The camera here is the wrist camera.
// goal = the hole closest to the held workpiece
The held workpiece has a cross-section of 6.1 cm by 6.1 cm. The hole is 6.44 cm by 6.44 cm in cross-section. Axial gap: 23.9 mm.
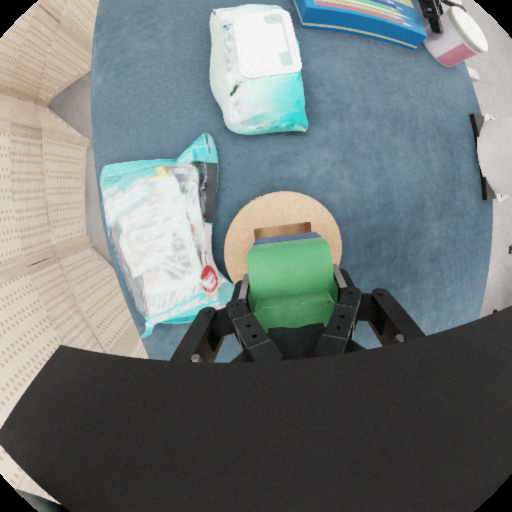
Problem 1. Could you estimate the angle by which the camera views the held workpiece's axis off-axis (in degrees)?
14.9°
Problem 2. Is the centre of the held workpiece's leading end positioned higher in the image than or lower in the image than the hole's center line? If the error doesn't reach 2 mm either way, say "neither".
lower
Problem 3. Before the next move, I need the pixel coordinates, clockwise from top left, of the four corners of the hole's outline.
(253,228), (310,221), (314,275), (260,284)
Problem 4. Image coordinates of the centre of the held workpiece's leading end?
(289,263)
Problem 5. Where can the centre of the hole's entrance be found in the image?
(285,253)
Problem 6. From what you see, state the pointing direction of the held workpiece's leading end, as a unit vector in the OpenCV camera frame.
[0.11, -0.22, 0.97]
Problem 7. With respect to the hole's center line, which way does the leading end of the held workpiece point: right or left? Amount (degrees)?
right, 9.4°
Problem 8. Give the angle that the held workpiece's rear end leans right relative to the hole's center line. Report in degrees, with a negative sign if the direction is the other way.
-9.4
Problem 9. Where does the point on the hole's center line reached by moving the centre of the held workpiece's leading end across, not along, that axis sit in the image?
(289,258)
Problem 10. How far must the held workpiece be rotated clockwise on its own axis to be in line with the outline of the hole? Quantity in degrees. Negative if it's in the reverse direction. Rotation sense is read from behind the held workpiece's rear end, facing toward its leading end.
0.8
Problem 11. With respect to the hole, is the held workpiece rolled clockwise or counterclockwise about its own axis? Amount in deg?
counterclockwise, 0.8°
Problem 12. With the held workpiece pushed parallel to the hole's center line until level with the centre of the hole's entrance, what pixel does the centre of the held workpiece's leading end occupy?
(285,258)
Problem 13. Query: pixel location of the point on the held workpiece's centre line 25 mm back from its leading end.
(290,270)
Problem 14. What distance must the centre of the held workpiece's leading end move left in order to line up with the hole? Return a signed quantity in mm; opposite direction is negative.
0
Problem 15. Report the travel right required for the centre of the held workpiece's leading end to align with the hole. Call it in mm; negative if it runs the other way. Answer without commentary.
0
